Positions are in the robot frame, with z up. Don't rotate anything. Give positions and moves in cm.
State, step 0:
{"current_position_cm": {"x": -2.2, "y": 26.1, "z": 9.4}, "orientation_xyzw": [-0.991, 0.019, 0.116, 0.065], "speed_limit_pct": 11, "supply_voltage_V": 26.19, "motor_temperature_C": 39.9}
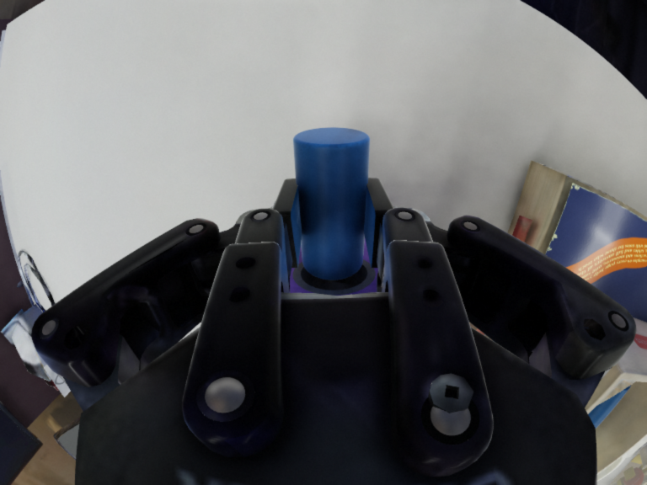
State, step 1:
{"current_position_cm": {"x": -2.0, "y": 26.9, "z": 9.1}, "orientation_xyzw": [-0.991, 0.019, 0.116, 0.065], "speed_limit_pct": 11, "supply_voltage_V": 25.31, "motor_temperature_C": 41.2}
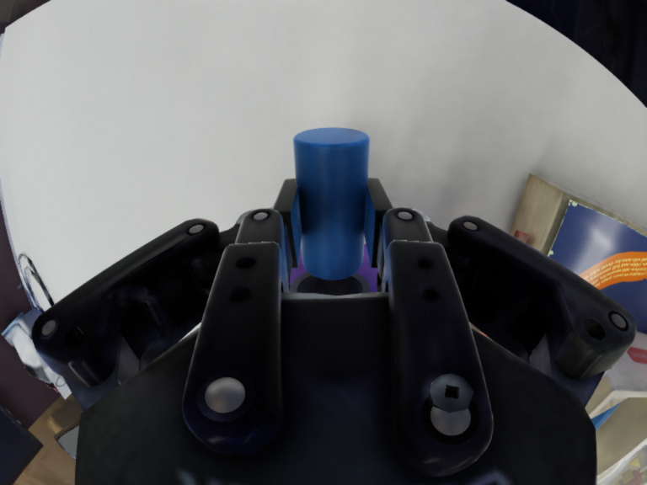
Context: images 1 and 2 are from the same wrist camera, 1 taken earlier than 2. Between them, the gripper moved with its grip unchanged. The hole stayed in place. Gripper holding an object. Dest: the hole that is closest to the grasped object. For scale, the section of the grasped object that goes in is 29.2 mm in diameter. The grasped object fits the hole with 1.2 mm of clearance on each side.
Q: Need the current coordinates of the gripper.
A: {"x": -2.0, "y": 26.9, "z": 9.1}

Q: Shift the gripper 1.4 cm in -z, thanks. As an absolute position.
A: {"x": -2.0, "y": 26.9, "z": 7.7}
